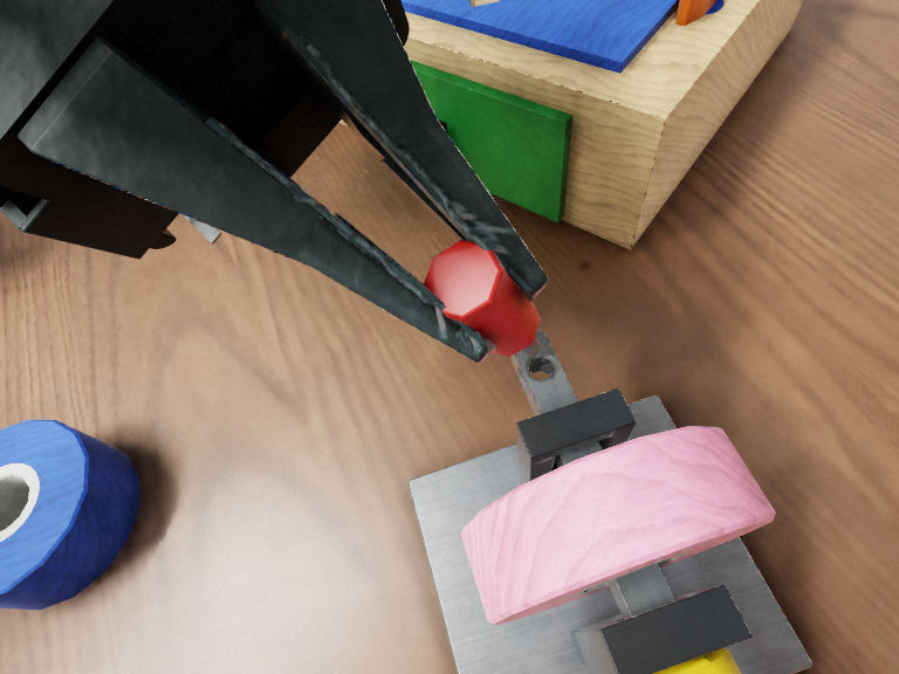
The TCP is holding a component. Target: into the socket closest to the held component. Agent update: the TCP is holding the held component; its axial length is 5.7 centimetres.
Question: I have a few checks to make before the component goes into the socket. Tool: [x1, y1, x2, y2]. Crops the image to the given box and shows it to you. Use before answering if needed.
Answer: [430, 240, 600, 410]
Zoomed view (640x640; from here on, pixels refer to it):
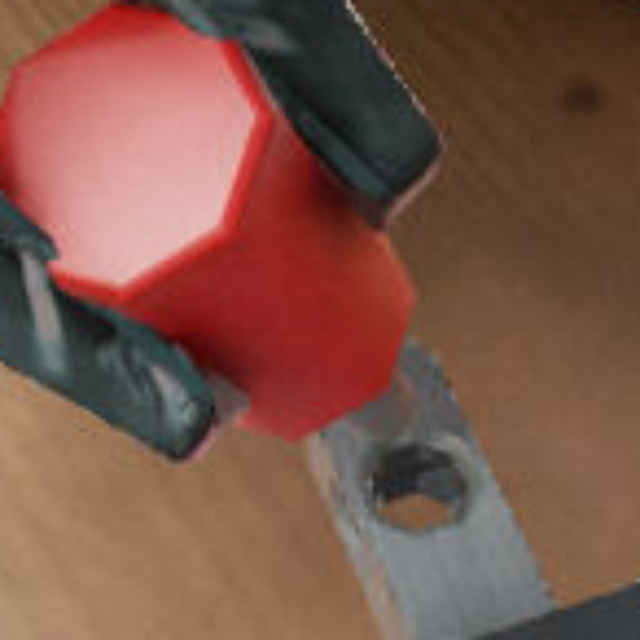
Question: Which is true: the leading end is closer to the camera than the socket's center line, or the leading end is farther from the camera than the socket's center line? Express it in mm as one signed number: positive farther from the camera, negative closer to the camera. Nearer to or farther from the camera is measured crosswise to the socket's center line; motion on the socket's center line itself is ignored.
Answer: 2.1
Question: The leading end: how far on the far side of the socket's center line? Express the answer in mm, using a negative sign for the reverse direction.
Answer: 2.1
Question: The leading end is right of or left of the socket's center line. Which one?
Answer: left
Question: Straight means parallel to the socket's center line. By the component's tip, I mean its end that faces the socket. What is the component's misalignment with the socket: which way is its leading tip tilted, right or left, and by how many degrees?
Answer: Right, 14 degrees
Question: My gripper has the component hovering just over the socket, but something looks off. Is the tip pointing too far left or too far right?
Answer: Too far right.
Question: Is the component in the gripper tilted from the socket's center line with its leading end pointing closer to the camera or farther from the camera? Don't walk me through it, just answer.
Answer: farther
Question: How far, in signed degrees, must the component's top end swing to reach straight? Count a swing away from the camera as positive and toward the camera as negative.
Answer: +15°
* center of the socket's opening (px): [418, 479]
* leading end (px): [397, 424]
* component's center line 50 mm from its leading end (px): [164, 191]
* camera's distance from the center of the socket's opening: 14.8 cm
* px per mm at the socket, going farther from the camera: 11.8
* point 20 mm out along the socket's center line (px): [425, 345]
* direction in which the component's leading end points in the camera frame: [0.39, 0.27, 0.88]
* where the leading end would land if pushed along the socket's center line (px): [396, 453]
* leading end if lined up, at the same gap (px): [420, 450]
